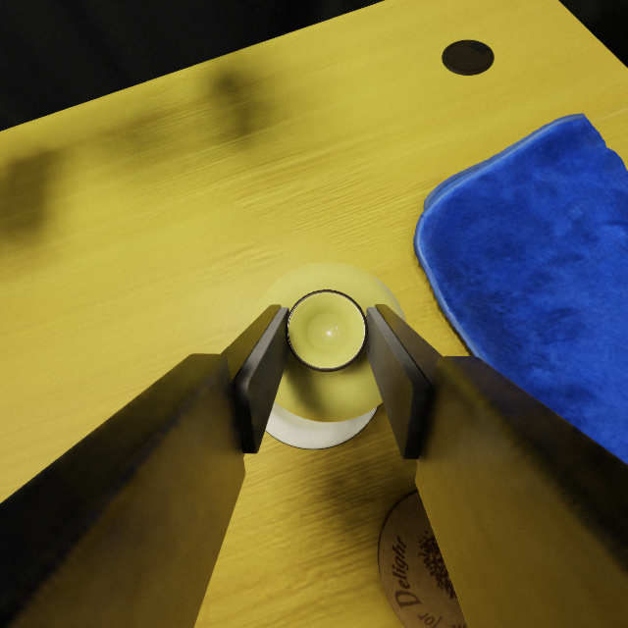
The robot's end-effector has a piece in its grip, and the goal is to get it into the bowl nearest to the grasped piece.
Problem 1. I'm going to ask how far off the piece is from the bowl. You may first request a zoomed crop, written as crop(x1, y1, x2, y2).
crop(220, 160, 570, 510)
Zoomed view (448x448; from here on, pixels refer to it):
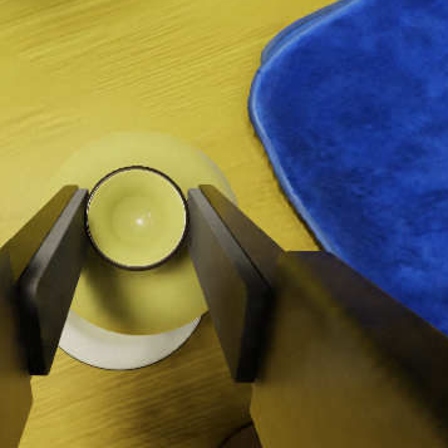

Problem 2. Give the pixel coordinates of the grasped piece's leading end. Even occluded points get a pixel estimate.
(136, 226)

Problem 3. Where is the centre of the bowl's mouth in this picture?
(117, 267)

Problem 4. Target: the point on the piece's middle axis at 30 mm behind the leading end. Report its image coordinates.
(136, 217)

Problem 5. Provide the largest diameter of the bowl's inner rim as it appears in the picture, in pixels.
183 px

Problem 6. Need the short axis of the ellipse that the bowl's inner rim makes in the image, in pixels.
176 px

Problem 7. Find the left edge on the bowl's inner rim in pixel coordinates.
(31, 267)

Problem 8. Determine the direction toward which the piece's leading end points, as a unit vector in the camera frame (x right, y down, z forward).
[0.06, 0.18, 0.98]

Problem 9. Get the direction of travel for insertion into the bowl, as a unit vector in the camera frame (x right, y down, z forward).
[0.08, 0.23, 0.97]

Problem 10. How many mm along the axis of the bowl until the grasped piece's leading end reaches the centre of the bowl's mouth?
Unclear when looking along the axis: about 33 to 49 mm. A side view would help.

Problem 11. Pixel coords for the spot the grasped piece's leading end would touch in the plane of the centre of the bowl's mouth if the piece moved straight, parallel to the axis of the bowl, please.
(138, 236)

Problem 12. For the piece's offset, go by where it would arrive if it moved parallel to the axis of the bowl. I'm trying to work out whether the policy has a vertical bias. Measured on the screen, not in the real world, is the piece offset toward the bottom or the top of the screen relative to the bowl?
Top

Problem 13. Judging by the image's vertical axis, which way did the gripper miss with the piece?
Up

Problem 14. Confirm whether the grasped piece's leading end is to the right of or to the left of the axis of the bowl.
right

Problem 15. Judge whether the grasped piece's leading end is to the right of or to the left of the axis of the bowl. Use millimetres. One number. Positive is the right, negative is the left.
+10.2

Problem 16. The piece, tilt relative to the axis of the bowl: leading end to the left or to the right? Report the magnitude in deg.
left, 1 degree

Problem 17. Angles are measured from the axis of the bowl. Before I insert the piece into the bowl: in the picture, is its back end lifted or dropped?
Dropped

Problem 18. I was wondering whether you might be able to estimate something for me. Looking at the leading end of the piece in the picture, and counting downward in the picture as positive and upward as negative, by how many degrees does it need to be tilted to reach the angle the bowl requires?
+3°
